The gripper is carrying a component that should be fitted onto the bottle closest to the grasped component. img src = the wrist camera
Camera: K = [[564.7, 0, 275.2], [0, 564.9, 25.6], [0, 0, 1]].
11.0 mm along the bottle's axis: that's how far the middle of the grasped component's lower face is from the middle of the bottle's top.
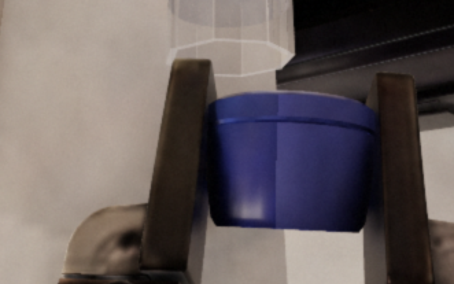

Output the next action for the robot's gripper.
Swing the component's back end 4.7° right, pivoting on its leading end. Shift the component 11.6 mm left and 3.1 mm farther from the camera. Then slide it straight on.
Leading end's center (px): [291, 108]
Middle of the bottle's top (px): [230, 59]
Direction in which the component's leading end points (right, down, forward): [0.05, -0.94, 0.34]
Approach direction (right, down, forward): [-0.04, -0.94, 0.35]
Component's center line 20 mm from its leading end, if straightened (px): [296, 220]
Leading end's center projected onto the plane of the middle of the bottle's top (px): [288, 53]
